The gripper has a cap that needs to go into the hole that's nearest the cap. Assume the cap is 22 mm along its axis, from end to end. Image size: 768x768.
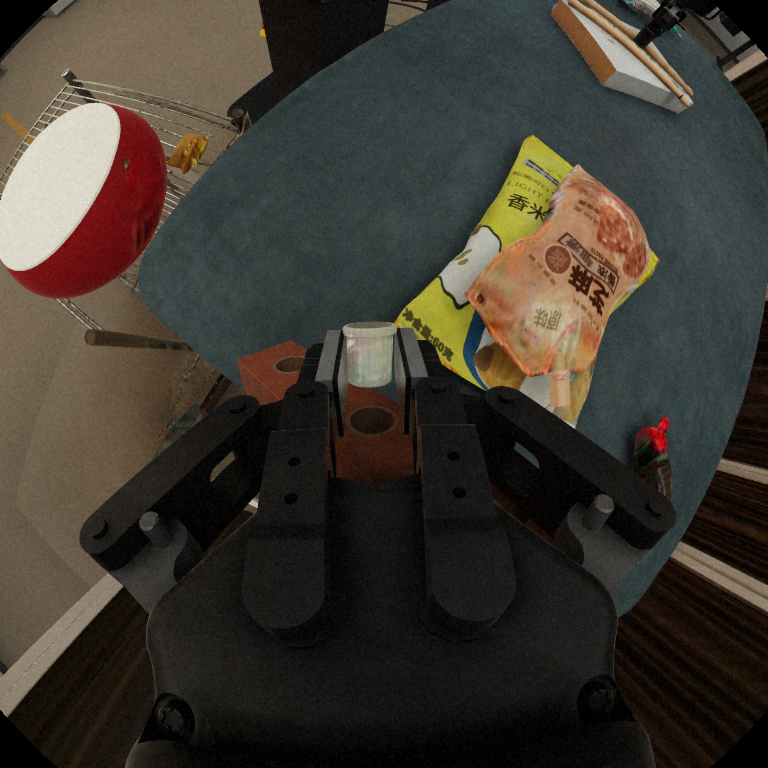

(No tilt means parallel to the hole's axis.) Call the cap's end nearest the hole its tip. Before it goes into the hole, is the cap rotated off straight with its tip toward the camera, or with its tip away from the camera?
It's rotated with its tip toward the camera.

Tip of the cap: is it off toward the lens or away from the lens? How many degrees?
Toward the lens, 13°

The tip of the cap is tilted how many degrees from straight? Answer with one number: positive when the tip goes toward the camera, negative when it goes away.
+13°
